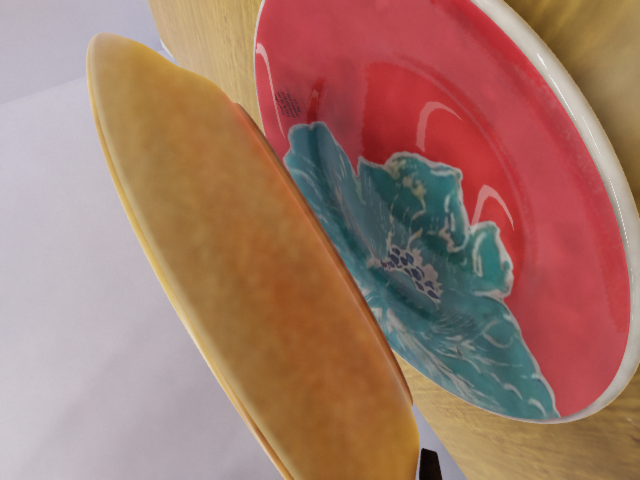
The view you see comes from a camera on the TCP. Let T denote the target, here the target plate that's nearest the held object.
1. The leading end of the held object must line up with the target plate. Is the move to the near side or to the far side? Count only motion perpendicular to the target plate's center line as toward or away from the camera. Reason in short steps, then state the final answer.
Leading end at [320, 252], target plate at [370, 221]
Gap along the axis ≈ 33.1 mm
Pushed straight in, it lands at [379, 217]
Its miss has a component of 9.9 px to the near side
Scale that way ≈ 0.98 px/mm
Offset = 9.9 / 0.98 = 10.1 mm
Answer: far side

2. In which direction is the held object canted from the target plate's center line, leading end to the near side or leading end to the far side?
near side

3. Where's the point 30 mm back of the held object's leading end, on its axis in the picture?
[259, 288]
